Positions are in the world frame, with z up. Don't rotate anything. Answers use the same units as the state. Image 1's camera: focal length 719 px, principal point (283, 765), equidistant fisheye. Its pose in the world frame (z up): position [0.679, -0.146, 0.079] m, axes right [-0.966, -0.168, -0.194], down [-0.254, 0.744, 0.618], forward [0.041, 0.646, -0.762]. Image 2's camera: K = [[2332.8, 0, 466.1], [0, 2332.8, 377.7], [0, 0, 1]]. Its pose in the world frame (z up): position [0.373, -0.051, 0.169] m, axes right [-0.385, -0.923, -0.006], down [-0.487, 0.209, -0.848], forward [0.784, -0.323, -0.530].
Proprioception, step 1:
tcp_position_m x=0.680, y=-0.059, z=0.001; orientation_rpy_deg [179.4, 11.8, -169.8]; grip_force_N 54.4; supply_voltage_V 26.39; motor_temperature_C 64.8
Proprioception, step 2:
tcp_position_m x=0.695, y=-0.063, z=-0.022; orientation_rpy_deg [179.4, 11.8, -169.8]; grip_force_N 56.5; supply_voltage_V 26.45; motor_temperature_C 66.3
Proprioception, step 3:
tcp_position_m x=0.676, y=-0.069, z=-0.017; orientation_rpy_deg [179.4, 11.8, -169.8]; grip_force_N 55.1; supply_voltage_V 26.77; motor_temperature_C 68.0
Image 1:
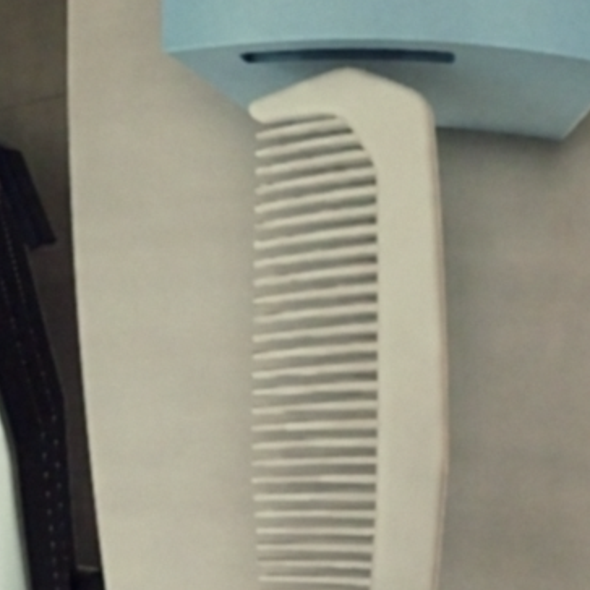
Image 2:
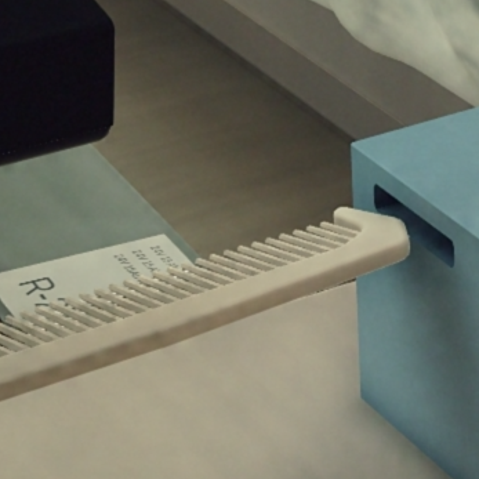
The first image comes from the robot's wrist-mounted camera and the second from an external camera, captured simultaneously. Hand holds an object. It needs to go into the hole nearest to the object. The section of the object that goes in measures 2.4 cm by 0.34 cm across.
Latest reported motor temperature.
68.0 C
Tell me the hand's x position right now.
0.676
